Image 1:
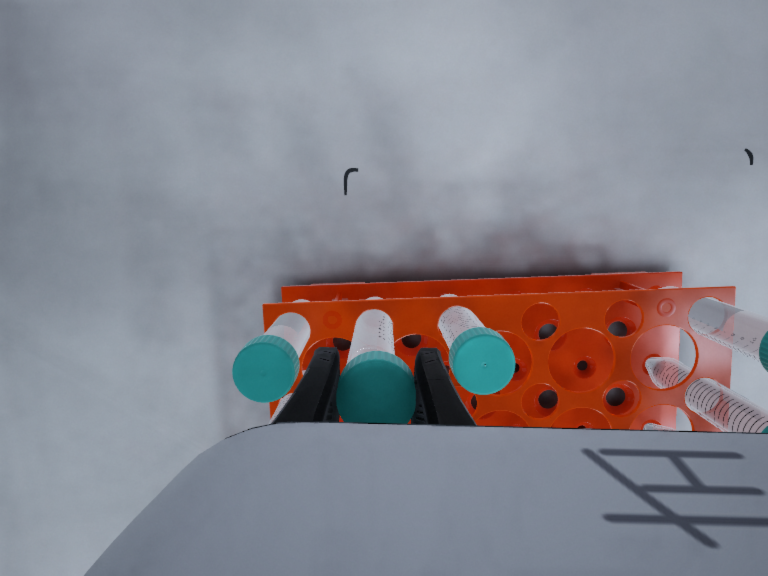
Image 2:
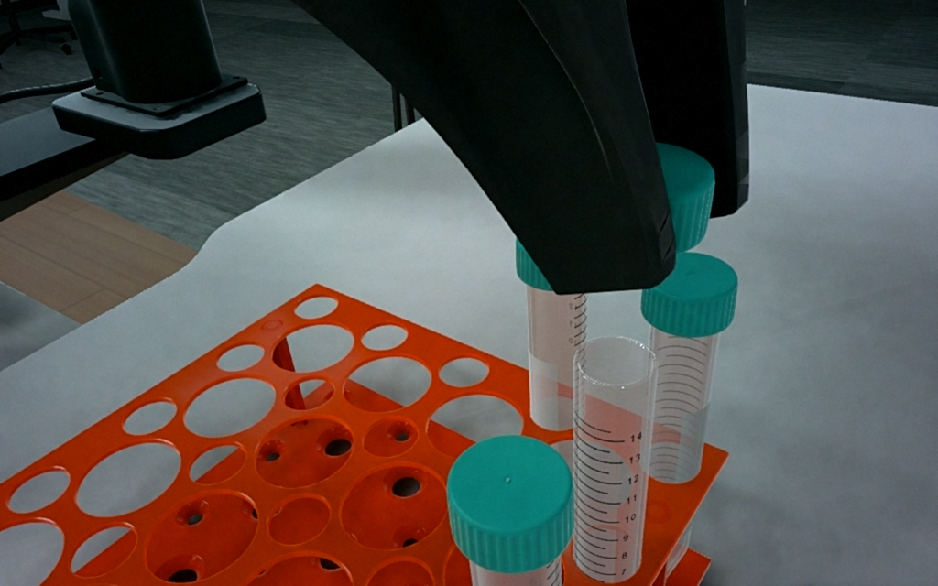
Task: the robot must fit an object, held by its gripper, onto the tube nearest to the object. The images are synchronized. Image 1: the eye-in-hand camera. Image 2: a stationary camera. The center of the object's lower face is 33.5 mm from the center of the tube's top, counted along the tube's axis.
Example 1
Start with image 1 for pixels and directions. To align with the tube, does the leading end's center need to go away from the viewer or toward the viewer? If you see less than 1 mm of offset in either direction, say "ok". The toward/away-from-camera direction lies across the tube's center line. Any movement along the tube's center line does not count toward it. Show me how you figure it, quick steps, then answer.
Image 1: leading end at [376, 388], tube at [370, 369]
Image 2: leading end at [640, 223], tube at [615, 360]
Let g be the gap along the axis, d the offset away from image 1's camera, and s the offset to the right in image 1
s ≈ 2.1 mm
In image 1 it looks 5.1 mm out along the axis: 0.29 g + 0.96 d - 0.02 s = 5.1
In image 2 it looks 23.3 mm out along the axis: 0.78 g + 0.33 d - 0.54 s = 23.3
Solving: g = 33.3 mm, d = -4.7 mm
Final answer: away
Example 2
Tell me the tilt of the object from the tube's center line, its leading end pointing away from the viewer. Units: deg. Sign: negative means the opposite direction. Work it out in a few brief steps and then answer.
Leading end at [376, 388]
10 mm back along its center line: [376, 399]
If it were straight, that would be at [376, 401]
The difference has a component of 2.2 px toward the viewer
At about 3.7 px/mm, that's 2.2 / 3.7 = 0.6 mm
Its rear end leans asin(0.6 / 10) = 3° that way, so its leading end points away from the viewer
Final answer: 3
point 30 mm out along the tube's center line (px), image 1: [368, 400]
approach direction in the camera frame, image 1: [0.00, -0.16, 0.99]
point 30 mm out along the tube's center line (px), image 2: [621, 229]
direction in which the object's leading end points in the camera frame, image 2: [0.03, 0.81, 0.58]
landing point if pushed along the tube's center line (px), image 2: [630, 375]
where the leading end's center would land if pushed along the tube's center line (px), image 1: [377, 355]
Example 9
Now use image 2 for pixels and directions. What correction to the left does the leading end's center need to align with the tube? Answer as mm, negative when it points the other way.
3.1
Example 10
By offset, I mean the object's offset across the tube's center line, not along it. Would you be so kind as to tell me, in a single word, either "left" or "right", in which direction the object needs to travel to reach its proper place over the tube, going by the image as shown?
left
